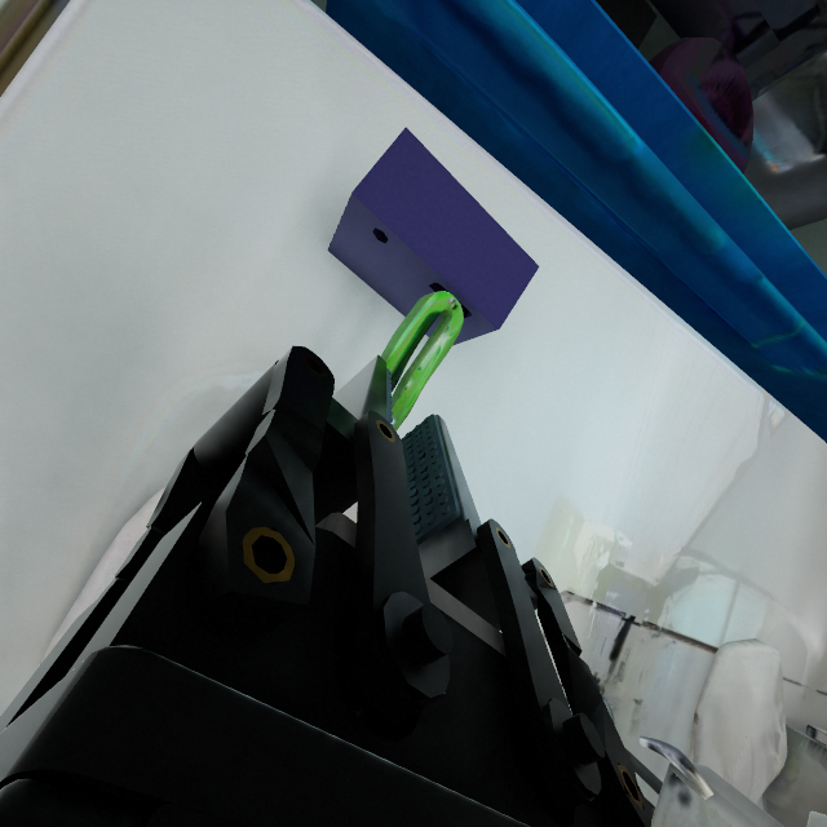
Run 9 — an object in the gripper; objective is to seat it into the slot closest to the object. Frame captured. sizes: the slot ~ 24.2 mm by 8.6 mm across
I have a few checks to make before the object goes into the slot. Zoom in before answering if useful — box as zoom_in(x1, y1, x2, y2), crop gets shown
zoom_in(330, 200, 540, 410)
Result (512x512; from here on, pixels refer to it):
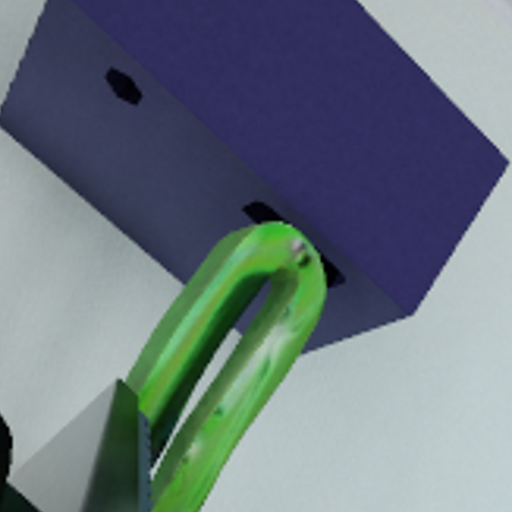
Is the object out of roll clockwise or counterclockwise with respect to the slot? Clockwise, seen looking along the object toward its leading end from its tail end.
clockwise
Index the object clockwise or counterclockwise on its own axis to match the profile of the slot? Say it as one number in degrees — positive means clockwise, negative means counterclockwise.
-14.0
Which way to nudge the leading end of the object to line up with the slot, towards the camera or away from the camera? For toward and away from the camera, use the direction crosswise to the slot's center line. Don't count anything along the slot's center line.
away
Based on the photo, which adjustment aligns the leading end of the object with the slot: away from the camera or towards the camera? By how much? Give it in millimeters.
away, 12.7 mm
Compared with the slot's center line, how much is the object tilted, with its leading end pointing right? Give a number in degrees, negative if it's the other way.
-1.0
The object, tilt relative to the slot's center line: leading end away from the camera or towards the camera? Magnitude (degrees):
away, 3.2°
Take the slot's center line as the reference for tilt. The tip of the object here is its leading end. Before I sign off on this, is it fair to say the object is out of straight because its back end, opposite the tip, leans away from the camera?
No
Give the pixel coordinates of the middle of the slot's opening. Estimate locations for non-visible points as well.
(295, 244)
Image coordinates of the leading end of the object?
(297, 242)
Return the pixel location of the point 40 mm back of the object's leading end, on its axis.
(183, 415)
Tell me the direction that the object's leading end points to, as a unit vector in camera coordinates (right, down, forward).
[0.51, -0.82, 0.27]
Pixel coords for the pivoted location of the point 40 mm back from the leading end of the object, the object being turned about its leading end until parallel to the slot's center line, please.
(177, 417)
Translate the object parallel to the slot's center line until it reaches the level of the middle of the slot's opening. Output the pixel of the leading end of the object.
(315, 216)
